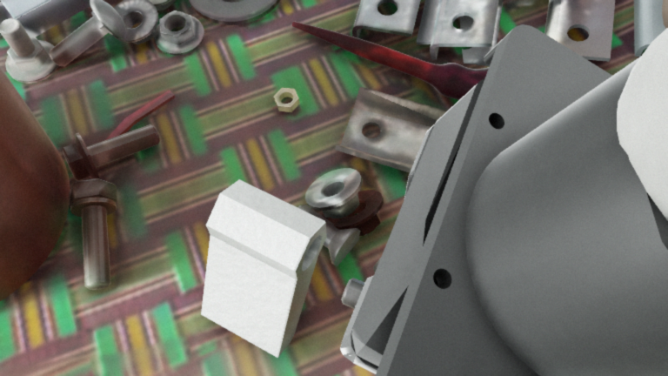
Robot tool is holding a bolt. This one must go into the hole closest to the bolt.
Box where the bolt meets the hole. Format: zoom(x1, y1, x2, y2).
zoom(280, 220, 390, 330)
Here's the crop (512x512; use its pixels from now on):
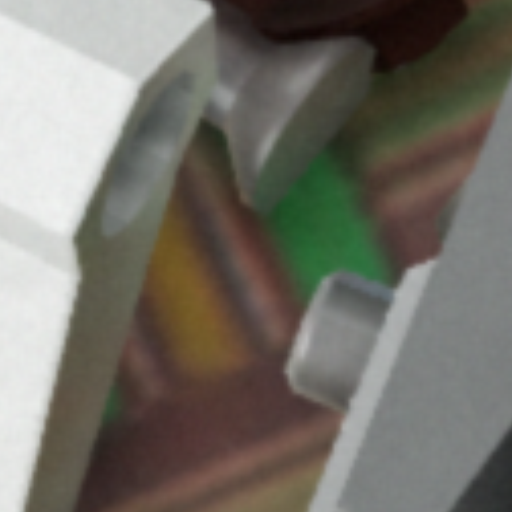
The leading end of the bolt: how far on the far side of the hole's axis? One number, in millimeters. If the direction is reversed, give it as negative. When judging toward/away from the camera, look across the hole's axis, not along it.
5.2
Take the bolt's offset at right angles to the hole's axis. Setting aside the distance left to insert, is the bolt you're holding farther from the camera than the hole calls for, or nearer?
Farther
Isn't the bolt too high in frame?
No
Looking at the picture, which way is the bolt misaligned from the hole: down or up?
Down
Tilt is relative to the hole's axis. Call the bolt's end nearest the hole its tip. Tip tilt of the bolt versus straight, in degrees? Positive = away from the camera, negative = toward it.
-5°
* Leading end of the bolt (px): (306, 324)
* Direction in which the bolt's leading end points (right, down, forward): [-0.92, -0.36, 0.16]
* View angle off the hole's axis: 76 degrees
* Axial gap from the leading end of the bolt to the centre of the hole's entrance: 16.1 mm
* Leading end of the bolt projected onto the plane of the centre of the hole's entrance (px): (126, 232)
